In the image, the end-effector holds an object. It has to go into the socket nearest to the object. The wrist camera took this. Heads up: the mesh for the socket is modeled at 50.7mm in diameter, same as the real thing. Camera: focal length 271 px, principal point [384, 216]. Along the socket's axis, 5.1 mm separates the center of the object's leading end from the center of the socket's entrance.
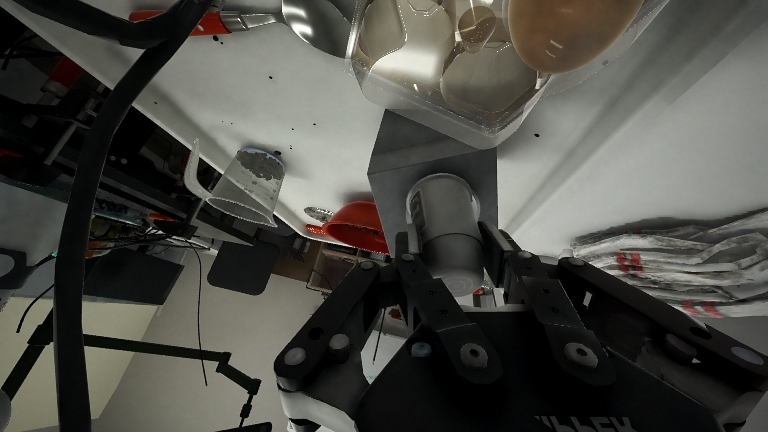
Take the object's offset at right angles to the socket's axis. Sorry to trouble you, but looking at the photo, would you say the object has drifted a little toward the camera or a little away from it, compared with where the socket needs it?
toward

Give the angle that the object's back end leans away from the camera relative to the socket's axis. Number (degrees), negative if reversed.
10

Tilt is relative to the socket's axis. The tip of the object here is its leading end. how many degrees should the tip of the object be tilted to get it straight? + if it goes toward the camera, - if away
-10°

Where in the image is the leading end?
[438, 199]

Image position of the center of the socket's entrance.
[442, 213]

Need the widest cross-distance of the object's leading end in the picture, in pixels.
66

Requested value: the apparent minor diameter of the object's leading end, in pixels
50

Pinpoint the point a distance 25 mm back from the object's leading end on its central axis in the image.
[443, 224]

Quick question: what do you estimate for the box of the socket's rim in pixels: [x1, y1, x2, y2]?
[408, 183, 476, 240]

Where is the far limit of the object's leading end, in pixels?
[444, 222]

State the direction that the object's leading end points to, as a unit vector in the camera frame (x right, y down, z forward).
[0.01, -0.67, 0.74]

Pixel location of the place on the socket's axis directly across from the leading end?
[443, 217]

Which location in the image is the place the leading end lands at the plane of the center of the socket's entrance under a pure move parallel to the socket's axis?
[437, 196]

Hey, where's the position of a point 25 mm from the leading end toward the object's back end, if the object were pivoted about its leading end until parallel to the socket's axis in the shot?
[443, 218]

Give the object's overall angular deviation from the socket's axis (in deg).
11
